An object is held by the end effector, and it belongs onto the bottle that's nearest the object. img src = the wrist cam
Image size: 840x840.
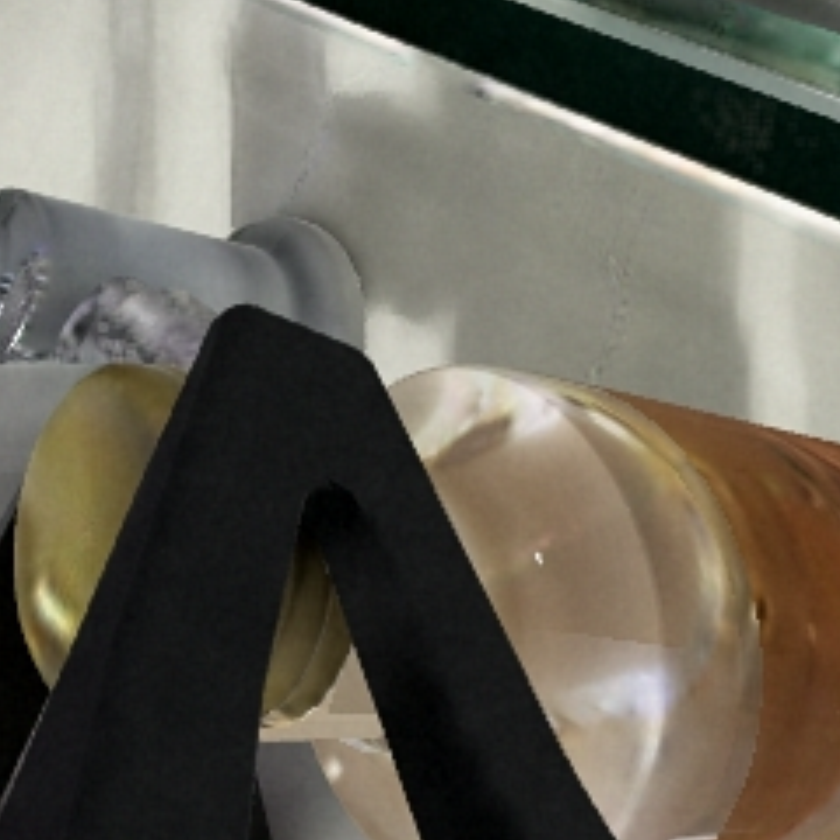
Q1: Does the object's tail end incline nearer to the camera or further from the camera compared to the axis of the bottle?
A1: further
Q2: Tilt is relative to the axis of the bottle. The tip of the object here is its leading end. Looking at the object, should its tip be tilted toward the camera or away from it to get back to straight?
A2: away
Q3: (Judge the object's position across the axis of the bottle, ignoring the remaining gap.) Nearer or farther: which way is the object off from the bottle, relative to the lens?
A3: Nearer
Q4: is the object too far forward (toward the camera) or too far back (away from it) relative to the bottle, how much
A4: too far forward, 5.0 mm
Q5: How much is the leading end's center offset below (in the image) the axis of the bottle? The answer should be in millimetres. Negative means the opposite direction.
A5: -4.1
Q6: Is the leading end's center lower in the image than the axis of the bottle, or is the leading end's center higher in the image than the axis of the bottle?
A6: higher
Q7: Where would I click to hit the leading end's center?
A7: (264,547)
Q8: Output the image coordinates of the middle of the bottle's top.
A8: (269,601)
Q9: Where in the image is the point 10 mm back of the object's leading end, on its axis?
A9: (169,539)
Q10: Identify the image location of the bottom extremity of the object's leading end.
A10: (258,727)
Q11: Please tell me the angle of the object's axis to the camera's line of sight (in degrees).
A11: 51 degrees
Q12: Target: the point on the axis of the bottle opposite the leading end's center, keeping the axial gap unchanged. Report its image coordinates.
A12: (222,598)
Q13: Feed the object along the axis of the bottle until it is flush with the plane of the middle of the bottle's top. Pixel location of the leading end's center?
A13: (310,551)
